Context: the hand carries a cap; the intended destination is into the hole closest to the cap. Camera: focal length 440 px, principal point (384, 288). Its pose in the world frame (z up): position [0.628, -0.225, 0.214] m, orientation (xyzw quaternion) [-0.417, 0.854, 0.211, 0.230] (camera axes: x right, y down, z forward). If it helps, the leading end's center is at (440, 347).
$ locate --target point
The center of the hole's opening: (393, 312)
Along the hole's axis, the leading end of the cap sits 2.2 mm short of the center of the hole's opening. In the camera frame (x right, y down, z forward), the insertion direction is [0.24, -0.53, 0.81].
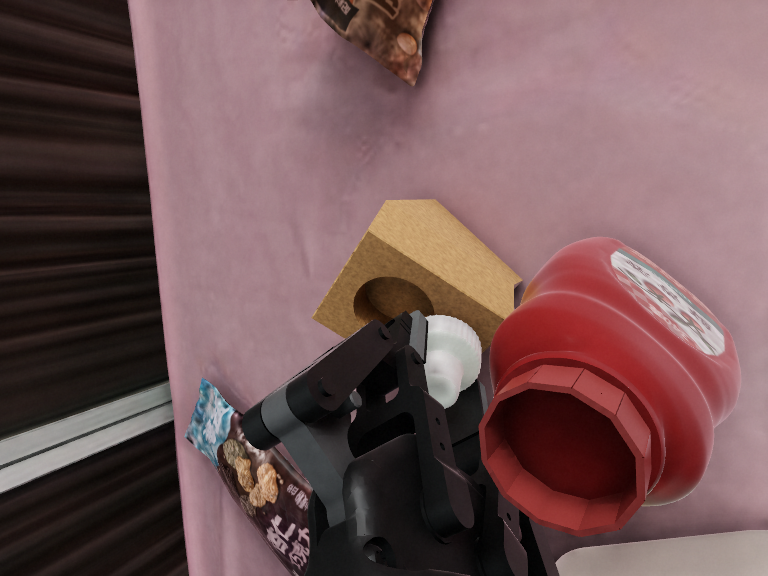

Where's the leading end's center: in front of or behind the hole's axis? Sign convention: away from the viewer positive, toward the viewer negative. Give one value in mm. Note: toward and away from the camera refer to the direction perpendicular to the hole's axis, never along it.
11
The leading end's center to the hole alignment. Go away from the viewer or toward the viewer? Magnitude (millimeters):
11 mm toward
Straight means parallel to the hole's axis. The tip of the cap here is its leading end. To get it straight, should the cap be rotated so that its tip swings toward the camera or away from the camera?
Toward the camera
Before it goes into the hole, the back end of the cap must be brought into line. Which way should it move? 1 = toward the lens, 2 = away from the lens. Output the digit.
2
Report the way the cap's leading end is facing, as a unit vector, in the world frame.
[0.49, 0.08, -0.87]
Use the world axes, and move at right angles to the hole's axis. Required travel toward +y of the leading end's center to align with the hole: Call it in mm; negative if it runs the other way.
4
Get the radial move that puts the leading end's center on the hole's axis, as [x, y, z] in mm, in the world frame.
[25.8, 3.8, 13.9]
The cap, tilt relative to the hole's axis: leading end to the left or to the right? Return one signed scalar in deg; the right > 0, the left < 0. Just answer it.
-3
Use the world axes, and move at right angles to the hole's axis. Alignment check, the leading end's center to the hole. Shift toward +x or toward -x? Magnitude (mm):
26 mm +x
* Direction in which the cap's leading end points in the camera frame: [0.18, -0.49, 0.85]
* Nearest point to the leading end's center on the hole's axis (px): (392, 314)
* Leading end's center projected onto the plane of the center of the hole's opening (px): (441, 344)
